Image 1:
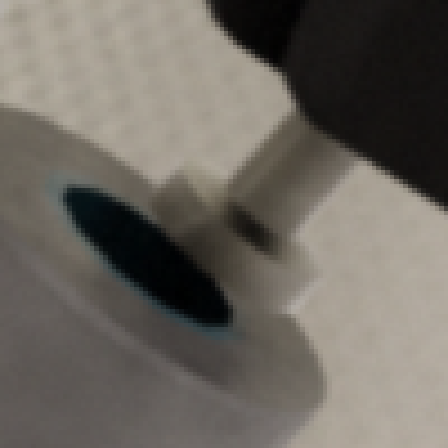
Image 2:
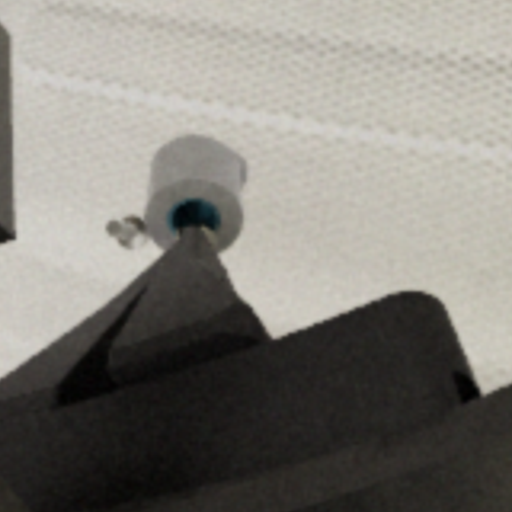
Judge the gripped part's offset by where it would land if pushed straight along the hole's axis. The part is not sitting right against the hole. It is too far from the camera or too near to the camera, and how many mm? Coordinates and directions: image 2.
Too far from the camera, by 2.7 mm.
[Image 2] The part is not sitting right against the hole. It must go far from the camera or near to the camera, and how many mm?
Near to the camera, by 2.7 mm.
